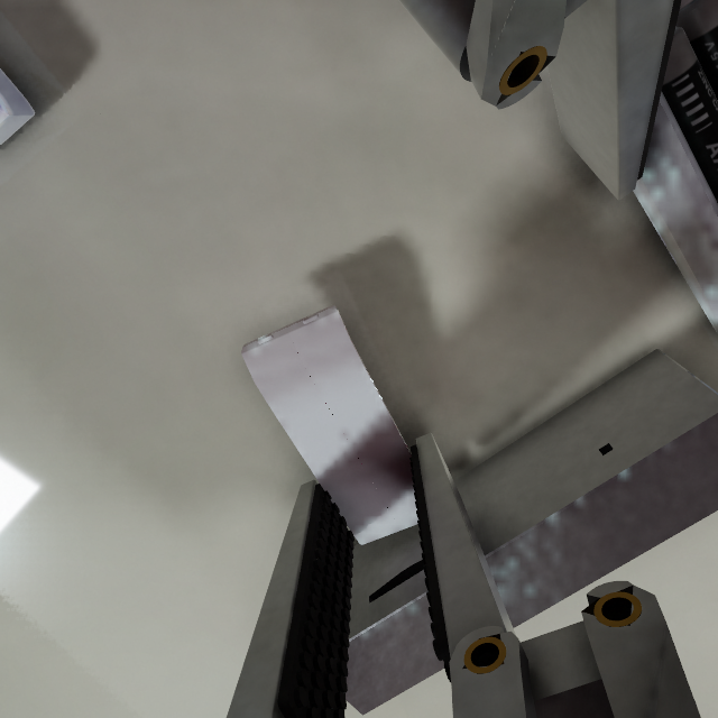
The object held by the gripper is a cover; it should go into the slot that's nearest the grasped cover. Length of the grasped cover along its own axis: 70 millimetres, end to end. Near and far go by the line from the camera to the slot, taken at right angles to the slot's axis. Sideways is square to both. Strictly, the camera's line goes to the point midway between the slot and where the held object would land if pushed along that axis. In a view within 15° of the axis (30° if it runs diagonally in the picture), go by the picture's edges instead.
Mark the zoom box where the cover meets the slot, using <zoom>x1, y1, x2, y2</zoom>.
<zoom>170, 240, 590, 660</zoom>
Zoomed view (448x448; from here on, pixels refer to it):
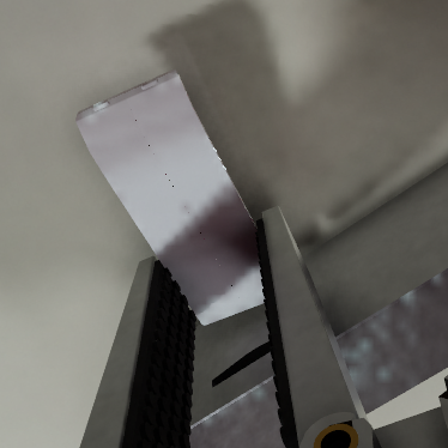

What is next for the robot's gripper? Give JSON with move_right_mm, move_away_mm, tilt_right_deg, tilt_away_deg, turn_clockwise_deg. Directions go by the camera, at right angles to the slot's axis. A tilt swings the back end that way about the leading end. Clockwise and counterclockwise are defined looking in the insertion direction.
{"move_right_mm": -7.2, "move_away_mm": -11.8, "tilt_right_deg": -9, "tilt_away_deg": 12, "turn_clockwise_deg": 0}

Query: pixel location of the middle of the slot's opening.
(253, 355)

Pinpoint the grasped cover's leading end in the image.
(246, 307)

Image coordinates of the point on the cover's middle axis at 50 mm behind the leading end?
(164, 164)

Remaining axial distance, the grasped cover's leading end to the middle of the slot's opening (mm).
4.1 mm

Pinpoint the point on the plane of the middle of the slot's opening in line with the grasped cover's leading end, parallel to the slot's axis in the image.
(255, 316)
